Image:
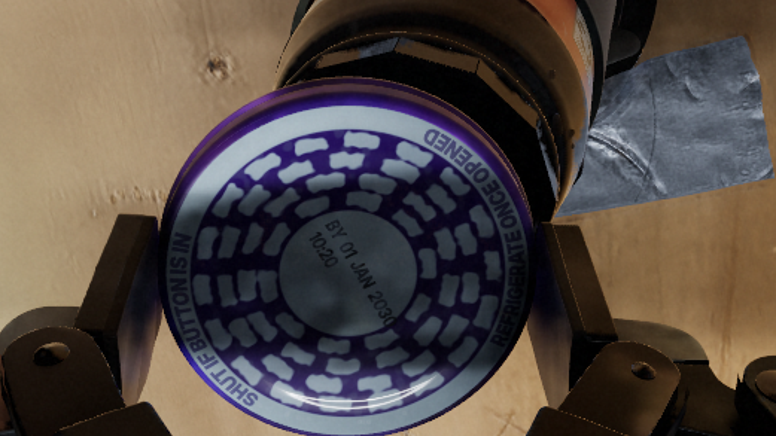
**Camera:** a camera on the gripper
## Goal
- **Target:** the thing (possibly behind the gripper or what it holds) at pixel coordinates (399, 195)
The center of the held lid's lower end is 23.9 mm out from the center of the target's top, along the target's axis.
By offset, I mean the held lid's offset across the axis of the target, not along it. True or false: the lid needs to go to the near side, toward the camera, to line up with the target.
True
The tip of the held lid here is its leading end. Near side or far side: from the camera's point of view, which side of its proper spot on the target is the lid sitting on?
Far side
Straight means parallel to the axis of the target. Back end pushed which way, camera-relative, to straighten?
Away from the camera.
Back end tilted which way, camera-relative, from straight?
Toward the camera.
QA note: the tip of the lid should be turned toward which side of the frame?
Right
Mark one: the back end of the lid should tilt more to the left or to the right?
left
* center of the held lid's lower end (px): (347, 256)
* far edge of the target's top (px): (354, 311)
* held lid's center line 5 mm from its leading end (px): (347, 268)
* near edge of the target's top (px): (450, 62)
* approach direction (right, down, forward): [0.19, -0.44, 0.88]
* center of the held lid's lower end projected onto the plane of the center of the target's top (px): (372, 193)
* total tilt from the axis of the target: 15 degrees
